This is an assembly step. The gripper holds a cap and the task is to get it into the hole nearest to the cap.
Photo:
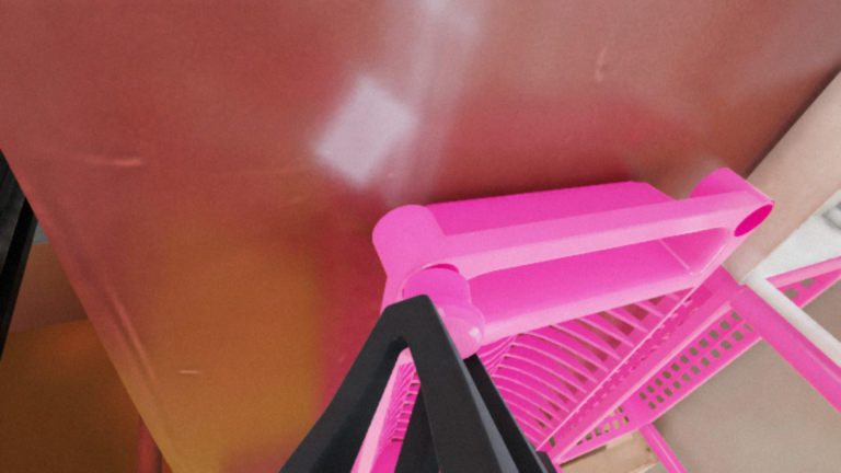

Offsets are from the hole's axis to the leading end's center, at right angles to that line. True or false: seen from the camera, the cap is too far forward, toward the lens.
True
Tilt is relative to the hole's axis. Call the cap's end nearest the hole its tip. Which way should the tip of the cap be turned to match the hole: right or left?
Left
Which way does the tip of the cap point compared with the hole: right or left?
Right
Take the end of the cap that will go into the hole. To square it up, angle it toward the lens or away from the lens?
Toward the lens
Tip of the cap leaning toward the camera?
No
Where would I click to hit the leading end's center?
(436, 289)
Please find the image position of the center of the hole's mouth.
(431, 284)
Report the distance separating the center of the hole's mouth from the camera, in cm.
16.6 cm
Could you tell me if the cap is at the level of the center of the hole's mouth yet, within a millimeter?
No
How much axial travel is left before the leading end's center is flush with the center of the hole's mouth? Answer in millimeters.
12.2 mm
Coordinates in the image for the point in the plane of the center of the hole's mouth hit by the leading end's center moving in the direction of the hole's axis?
(423, 263)
